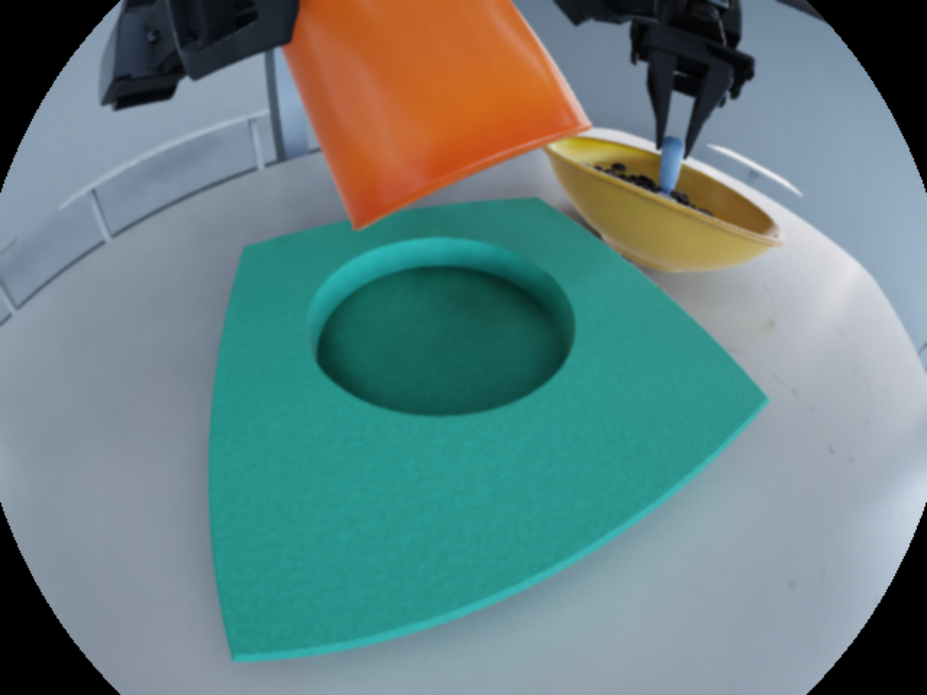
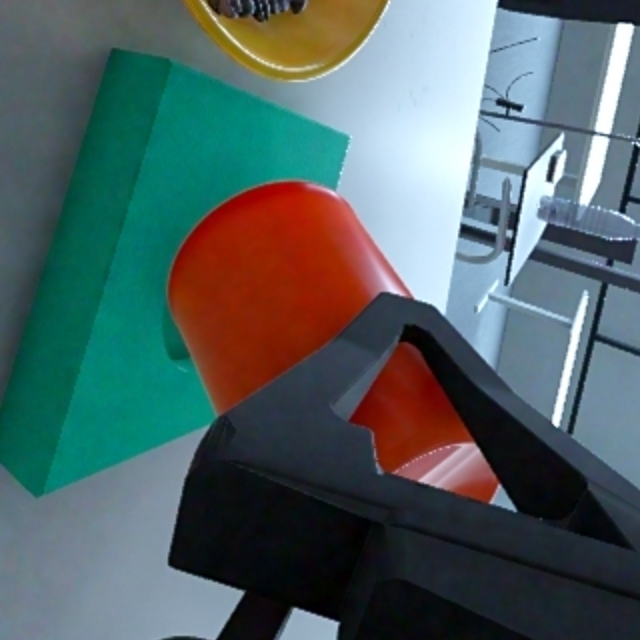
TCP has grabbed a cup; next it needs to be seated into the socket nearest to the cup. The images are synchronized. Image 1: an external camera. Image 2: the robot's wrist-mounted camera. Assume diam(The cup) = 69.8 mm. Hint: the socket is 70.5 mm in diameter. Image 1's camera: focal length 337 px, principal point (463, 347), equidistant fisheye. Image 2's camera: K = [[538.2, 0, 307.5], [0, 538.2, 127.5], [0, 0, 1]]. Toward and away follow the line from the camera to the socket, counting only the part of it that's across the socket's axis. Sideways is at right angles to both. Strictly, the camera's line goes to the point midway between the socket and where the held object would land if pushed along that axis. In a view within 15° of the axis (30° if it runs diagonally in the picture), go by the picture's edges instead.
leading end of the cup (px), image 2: (270, 270)
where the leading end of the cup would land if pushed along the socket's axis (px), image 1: (466, 257)
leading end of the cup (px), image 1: (471, 174)
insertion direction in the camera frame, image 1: [-0.05, 0.70, 0.71]
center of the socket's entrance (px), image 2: (231, 282)

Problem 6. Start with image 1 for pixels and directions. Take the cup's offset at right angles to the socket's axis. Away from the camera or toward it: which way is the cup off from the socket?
away

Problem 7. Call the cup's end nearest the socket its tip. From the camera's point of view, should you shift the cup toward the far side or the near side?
The near side
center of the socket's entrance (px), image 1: (440, 299)
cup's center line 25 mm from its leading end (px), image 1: (431, 97)

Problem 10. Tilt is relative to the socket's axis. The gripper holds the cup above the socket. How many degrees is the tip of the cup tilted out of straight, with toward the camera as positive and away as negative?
+18°

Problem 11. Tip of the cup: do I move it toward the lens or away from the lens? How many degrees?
Away from the lens, 18°
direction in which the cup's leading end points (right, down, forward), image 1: [0.42, 0.80, 0.43]
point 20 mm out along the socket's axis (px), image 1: (441, 229)

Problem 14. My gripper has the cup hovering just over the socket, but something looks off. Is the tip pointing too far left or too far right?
Too far right.

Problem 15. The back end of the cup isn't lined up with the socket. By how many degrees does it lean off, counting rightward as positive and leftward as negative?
-27°
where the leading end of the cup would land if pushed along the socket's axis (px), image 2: (213, 245)
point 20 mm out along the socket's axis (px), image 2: (271, 301)
